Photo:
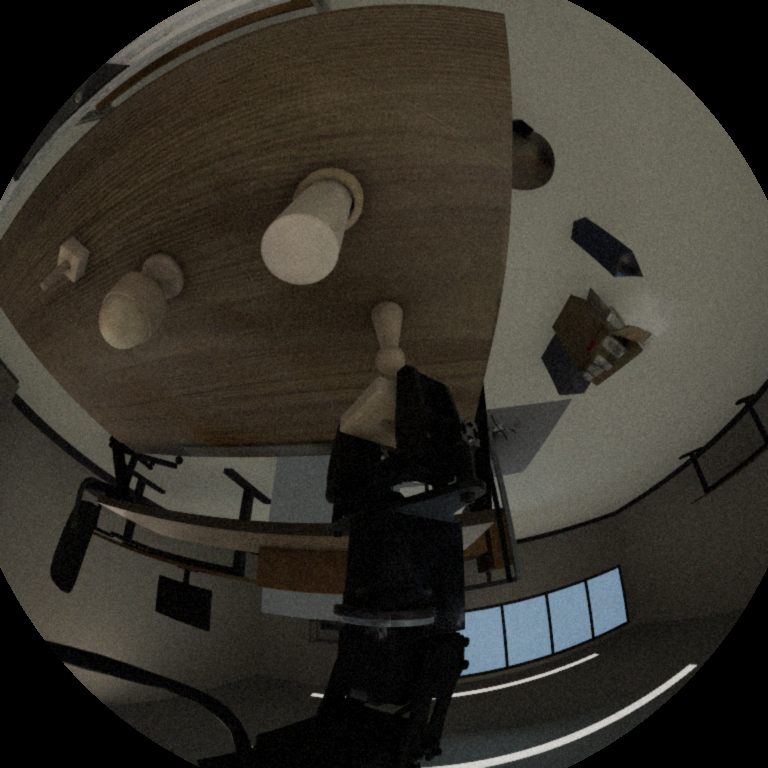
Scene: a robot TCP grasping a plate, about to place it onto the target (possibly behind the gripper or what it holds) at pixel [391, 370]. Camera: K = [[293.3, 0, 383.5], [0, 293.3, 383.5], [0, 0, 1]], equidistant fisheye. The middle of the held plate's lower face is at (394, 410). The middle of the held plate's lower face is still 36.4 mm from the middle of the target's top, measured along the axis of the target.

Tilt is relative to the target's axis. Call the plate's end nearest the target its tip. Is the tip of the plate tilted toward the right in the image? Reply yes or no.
yes
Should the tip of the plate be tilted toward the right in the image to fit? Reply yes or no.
no
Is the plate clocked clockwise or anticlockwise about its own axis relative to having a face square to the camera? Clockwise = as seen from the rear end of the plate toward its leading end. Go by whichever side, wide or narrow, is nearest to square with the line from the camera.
Clockwise
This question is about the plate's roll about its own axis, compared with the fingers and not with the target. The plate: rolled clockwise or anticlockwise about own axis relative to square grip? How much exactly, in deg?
Anticlockwise, 6°
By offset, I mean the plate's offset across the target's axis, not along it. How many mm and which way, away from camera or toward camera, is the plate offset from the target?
6.6 mm toward the camera.
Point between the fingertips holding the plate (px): (388, 401)
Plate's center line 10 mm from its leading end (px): (394, 426)
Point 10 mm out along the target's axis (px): (391, 382)
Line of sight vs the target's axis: 47°
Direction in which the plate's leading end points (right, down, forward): [0.02, -0.77, 0.63]
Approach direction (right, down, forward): [-0.03, -0.76, 0.65]
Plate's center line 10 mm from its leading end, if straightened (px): (395, 426)
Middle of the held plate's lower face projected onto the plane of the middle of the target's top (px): (391, 363)
